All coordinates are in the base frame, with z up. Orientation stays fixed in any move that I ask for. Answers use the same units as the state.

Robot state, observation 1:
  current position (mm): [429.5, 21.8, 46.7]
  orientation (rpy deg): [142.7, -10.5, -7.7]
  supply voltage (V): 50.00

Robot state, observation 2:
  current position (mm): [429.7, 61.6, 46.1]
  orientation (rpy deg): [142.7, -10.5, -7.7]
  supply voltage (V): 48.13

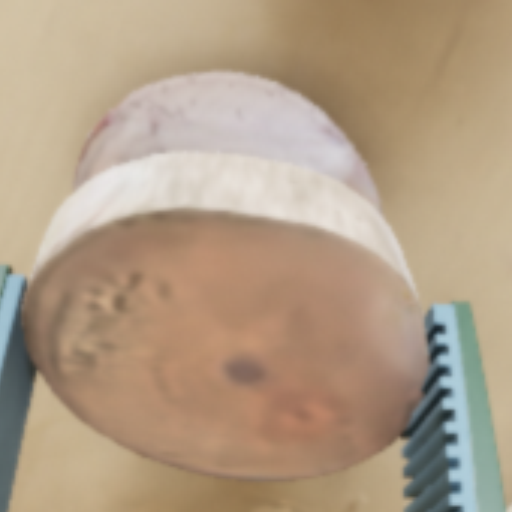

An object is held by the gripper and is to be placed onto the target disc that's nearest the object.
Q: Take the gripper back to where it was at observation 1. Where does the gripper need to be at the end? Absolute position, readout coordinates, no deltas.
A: [429.5, 21.8, 46.7]
